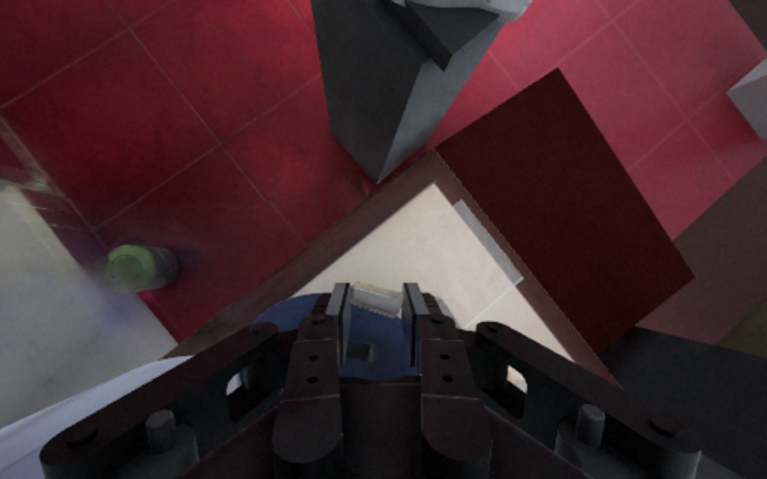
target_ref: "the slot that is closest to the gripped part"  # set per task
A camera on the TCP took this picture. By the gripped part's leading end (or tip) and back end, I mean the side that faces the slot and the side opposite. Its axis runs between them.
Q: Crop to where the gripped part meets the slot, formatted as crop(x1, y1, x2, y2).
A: crop(280, 230, 470, 420)
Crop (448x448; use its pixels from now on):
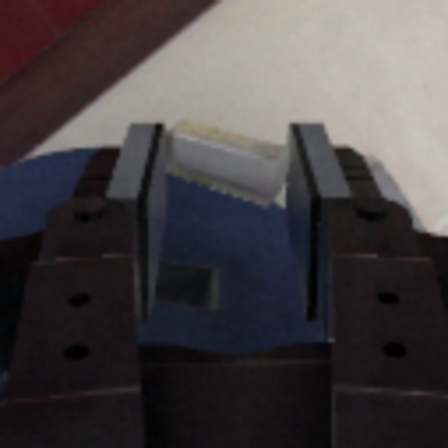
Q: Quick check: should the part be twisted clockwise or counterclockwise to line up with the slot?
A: counterclockwise
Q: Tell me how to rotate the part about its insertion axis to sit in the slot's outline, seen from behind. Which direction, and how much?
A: Counterclockwise, 26 degrees
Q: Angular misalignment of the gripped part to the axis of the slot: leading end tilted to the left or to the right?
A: right
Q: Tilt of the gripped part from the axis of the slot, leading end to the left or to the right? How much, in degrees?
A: right, 10°
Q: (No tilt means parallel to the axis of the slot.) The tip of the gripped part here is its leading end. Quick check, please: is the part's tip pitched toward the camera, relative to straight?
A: Yes
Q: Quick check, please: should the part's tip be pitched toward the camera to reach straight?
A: No
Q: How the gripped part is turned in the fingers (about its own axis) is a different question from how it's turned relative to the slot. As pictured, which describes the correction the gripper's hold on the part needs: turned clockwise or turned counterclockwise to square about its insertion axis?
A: It needs to be turned counterclockwise.
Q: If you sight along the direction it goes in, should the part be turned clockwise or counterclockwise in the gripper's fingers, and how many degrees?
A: Counterclockwise, 27 degrees
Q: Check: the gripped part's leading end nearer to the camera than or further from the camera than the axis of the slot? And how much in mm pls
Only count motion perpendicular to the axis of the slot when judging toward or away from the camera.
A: further, 12 mm
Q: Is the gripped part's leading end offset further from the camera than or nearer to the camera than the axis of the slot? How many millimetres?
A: further, 12 mm
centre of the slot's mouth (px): x=136, y=276
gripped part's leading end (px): x=221, y=185
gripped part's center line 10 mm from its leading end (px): x=222, y=143
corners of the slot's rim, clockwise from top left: x=64, y=245, x=212, y=268, x=210, y=308, x=53, y=284
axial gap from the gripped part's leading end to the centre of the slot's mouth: 17 mm
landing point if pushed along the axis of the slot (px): x=206, y=248
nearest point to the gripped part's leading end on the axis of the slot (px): x=149, y=210
